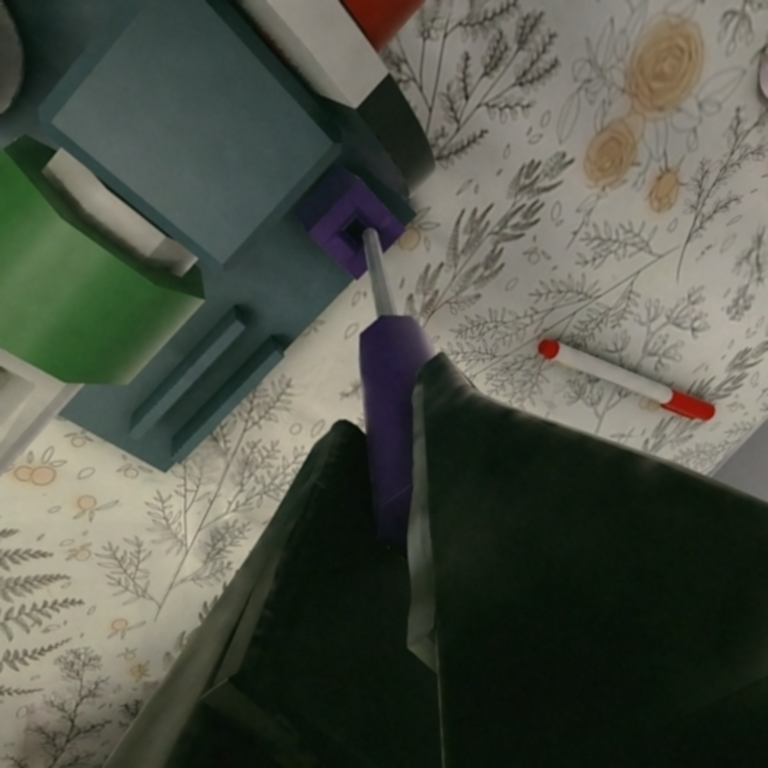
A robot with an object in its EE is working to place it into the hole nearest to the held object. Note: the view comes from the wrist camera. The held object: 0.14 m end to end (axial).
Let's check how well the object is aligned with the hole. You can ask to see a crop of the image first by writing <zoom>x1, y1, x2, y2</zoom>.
<zoom>300, 160, 410, 270</zoom>
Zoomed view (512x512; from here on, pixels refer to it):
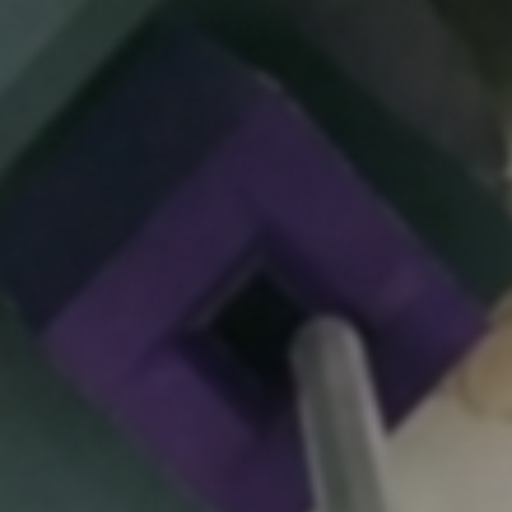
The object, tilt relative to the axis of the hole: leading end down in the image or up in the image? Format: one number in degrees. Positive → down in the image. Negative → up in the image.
-3
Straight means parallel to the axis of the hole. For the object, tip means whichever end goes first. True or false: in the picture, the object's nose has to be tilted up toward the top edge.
False
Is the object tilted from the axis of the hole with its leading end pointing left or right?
Right
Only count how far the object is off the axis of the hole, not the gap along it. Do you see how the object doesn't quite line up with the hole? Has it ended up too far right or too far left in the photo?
It's ended up too far right.
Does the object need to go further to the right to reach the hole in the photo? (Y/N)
N
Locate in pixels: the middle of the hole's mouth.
(270, 334)
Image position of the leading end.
(324, 342)
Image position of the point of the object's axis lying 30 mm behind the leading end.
(353, 478)
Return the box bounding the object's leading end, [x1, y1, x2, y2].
[293, 311, 355, 372]
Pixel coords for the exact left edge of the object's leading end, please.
(293, 342)
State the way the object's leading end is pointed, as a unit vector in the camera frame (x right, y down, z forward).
[-0.09, -0.53, 0.84]
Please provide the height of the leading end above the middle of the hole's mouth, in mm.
1.8 mm
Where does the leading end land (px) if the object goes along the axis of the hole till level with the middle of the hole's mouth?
(318, 336)
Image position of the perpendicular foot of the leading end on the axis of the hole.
(276, 340)
